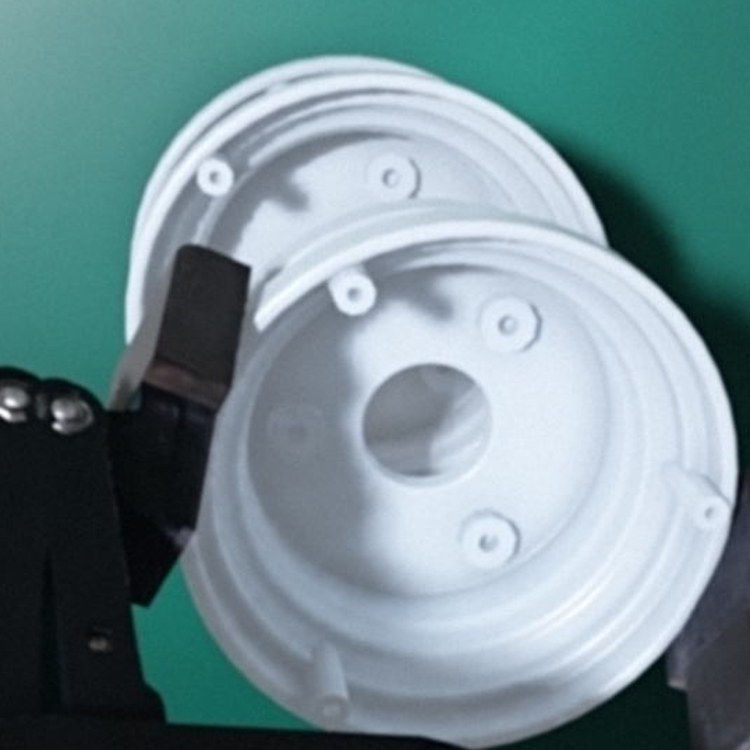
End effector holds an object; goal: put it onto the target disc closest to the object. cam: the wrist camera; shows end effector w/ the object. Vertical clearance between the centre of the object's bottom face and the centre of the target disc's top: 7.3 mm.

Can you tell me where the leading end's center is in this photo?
[423, 416]
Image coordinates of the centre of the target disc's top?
[378, 327]
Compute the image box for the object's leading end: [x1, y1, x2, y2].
[199, 197, 637, 615]
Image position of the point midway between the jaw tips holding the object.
[473, 445]
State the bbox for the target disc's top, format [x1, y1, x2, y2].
[124, 72, 618, 559]
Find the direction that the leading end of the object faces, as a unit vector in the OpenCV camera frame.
[-0.20, -0.37, 0.91]
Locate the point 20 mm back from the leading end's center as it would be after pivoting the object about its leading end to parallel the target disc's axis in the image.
[446, 465]
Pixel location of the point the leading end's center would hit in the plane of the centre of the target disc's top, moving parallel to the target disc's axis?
[415, 401]
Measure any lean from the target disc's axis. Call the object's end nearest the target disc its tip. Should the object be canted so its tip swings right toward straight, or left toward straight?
Right
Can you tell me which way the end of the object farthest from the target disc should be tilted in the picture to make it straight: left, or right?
Left
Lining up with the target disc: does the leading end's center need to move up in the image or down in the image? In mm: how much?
9.4 mm up
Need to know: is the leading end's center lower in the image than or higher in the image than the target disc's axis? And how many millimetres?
9.4 mm lower
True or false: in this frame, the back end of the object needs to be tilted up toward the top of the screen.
True
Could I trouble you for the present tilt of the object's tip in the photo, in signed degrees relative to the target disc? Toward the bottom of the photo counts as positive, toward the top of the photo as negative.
-4.0°
